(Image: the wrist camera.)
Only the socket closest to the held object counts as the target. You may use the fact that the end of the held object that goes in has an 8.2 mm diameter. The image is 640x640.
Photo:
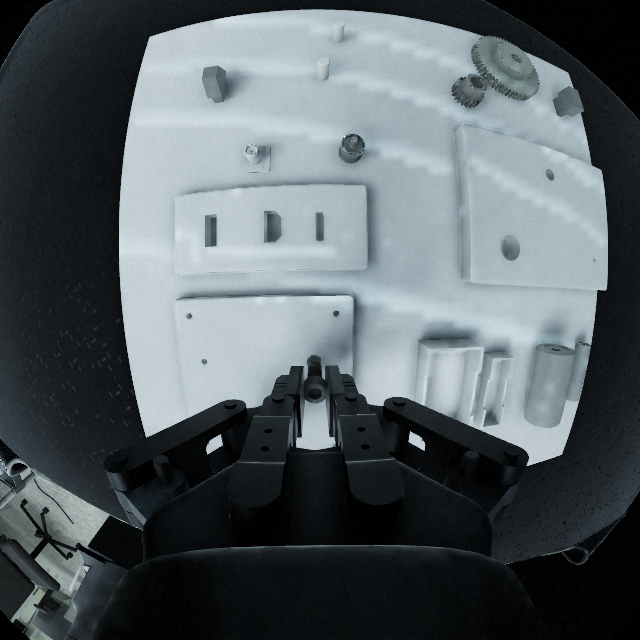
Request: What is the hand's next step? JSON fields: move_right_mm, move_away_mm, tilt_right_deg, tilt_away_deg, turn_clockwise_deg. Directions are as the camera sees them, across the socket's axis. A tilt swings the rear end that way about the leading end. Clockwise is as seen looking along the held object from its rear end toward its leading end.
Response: {"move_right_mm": -0.3, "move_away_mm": -2.0, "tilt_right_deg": 0, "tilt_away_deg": -10, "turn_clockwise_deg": 0}
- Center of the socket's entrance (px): (314, 362)
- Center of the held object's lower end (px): (314, 367)
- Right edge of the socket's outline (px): (321, 362)
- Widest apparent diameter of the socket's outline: 15 px
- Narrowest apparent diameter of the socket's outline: 14 px
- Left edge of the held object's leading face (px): (307, 367)
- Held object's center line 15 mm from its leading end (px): (314, 380)
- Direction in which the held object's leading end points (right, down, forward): [-0.02, -0.34, 0.94]
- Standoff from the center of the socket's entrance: 3.3 mm
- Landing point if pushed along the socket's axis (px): (314, 365)
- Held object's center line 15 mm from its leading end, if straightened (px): (314, 376)
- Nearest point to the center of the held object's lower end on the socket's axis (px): (314, 363)
